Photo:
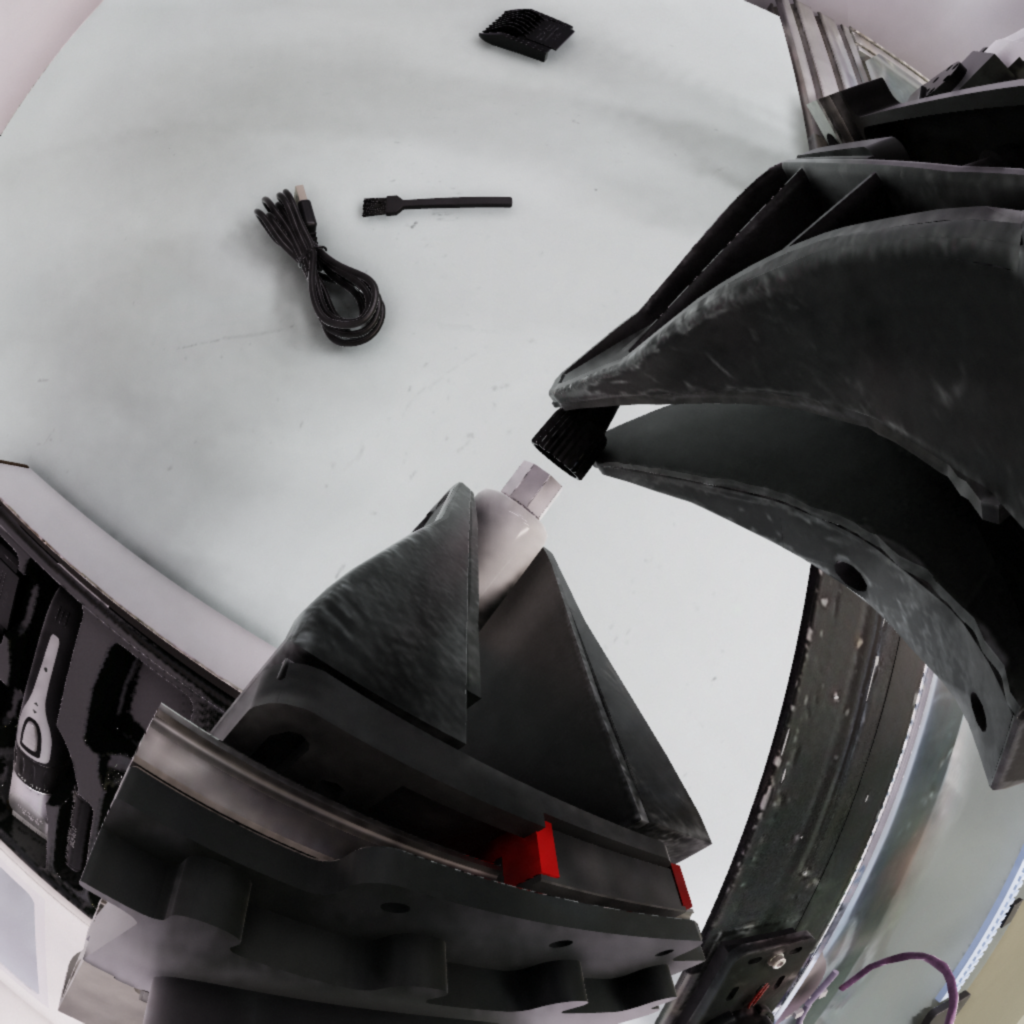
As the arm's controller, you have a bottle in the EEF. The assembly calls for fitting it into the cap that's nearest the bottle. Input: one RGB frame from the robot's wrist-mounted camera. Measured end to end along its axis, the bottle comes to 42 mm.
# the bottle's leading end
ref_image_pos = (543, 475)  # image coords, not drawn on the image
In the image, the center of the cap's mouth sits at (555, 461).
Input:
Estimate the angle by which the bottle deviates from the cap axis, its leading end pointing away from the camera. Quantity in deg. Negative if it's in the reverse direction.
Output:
+7
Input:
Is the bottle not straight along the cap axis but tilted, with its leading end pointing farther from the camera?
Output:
yes
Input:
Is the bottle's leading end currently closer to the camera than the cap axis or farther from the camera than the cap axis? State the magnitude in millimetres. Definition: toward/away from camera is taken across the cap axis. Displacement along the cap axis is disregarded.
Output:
Can't tell exactly from this view: probably between 10.0 mm closer and 1.0 mm farther. I'd look again from closer, or from another side.
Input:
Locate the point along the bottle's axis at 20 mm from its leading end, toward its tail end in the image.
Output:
(493, 542)
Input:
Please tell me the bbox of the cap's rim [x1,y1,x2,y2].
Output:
[534, 444, 576, 478]
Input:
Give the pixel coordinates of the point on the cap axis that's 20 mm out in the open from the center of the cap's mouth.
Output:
(505, 524)
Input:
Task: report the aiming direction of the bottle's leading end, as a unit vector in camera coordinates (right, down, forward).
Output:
[0.60, -0.80, 0.09]
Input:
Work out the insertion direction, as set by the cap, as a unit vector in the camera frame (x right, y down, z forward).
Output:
[0.62, -0.78, -0.03]
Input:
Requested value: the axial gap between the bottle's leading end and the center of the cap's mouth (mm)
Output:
4.9 mm
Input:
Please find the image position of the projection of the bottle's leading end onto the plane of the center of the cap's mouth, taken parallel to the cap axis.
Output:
(555, 459)
